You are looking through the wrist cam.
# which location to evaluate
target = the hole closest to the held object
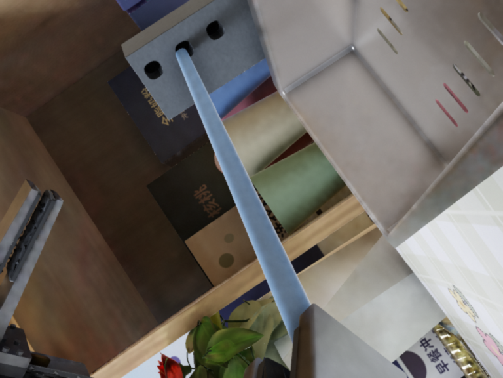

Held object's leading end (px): (181, 53)
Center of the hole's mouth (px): (184, 50)
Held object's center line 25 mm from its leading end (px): (193, 81)
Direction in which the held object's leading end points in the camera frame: [-0.28, -0.60, 0.75]
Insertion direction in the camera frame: [-0.28, -0.44, 0.86]
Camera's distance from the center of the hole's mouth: 22.8 cm
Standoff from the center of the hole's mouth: 1.6 mm
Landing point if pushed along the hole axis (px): (180, 52)

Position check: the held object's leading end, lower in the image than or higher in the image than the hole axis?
Lower

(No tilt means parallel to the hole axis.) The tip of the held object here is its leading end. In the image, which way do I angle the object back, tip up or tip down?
Tip down
